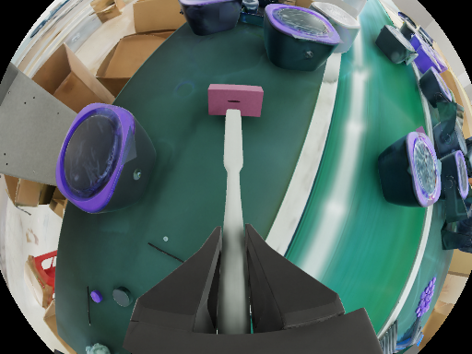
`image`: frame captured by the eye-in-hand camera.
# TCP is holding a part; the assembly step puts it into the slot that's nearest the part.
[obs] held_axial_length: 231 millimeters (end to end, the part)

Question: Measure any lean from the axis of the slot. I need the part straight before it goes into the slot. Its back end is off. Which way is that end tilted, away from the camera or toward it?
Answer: Away from the camera.
